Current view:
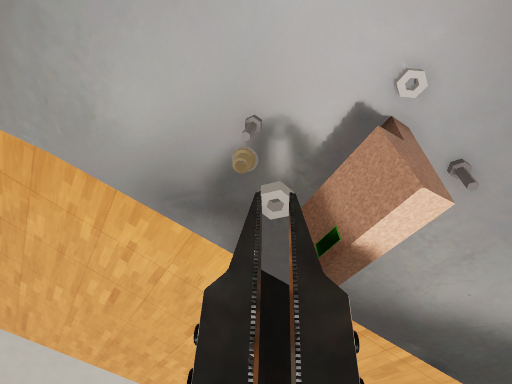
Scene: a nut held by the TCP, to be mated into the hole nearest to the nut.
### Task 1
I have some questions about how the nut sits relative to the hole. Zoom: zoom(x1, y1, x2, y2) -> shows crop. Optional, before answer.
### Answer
zoom(220, 120, 410, 310)
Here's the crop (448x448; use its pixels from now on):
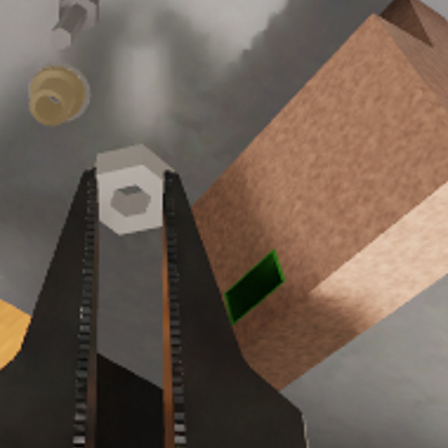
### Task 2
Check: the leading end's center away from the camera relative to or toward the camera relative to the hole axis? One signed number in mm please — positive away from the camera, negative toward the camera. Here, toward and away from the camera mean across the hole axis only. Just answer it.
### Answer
-4.9
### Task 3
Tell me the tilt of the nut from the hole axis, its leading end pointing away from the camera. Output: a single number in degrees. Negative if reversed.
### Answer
1.6
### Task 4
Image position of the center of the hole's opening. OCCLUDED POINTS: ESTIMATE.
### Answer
[252, 287]
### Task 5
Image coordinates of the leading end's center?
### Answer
[162, 214]
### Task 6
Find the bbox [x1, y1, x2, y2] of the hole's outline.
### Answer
[226, 252, 282, 323]
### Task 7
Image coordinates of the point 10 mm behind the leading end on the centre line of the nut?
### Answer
[112, 176]
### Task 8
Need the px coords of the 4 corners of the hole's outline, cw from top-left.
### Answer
[226, 293], [272, 252], [282, 281], [233, 323]
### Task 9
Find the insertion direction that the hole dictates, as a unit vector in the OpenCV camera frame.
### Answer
[0.87, 0.33, 0.37]
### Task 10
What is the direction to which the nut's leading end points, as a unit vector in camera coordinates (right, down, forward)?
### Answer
[0.74, 0.57, 0.36]
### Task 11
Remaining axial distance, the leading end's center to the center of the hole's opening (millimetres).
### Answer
23.3 mm
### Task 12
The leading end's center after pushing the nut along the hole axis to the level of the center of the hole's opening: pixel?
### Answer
[283, 259]
